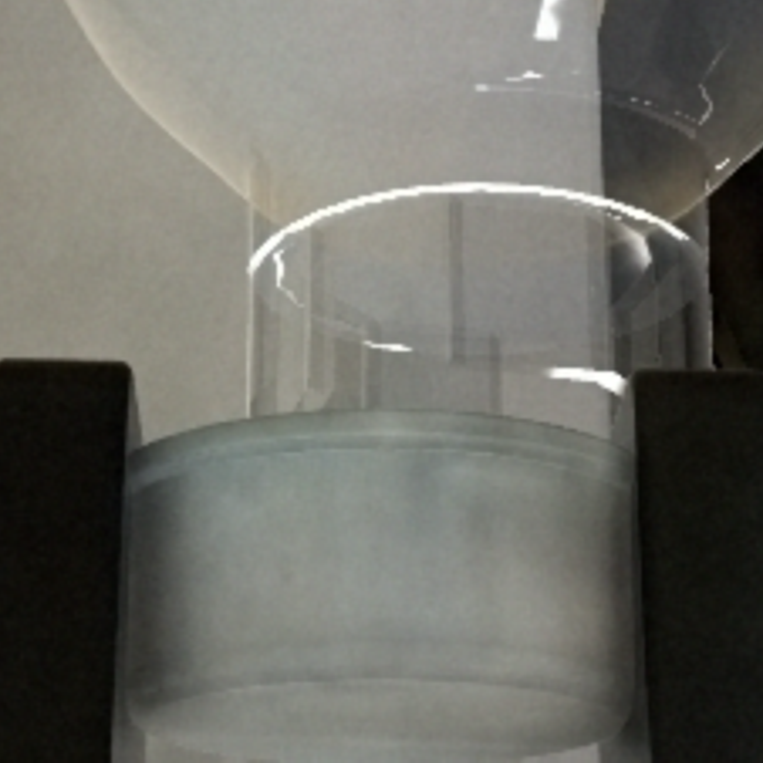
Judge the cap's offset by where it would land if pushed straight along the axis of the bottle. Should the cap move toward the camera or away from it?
away
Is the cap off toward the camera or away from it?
toward
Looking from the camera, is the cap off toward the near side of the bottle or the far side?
Near side
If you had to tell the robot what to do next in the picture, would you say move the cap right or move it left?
I'd say move it right.
